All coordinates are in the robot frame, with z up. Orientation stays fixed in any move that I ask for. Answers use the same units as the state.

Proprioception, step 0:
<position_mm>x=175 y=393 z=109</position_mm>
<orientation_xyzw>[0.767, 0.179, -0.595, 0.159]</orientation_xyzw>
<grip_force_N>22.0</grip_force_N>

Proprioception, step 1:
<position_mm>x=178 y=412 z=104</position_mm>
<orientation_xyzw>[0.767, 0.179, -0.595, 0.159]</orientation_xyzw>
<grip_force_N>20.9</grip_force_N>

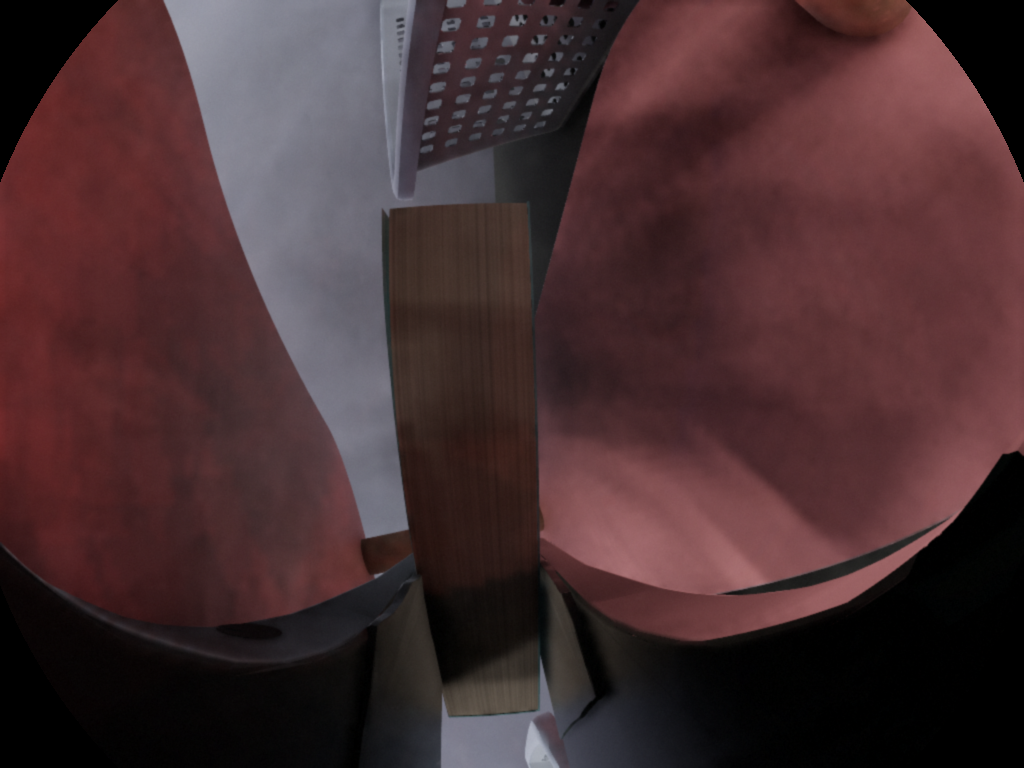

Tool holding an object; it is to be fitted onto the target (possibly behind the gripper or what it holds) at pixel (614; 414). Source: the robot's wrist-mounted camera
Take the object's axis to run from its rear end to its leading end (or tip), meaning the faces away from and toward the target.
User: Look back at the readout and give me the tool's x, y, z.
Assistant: x=178 y=412 z=104
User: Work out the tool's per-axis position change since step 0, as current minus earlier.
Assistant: x=3 y=19 z=-5
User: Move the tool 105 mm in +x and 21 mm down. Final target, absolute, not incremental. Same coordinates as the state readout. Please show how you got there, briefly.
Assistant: Now at x=178 y=412 z=104
Move by x=105 y=0 z=-21
x: 178 + 105 = 283
y: 412 + 0 = 412
z: 104 - 21 = 83
Answer: x=283 y=412 z=83
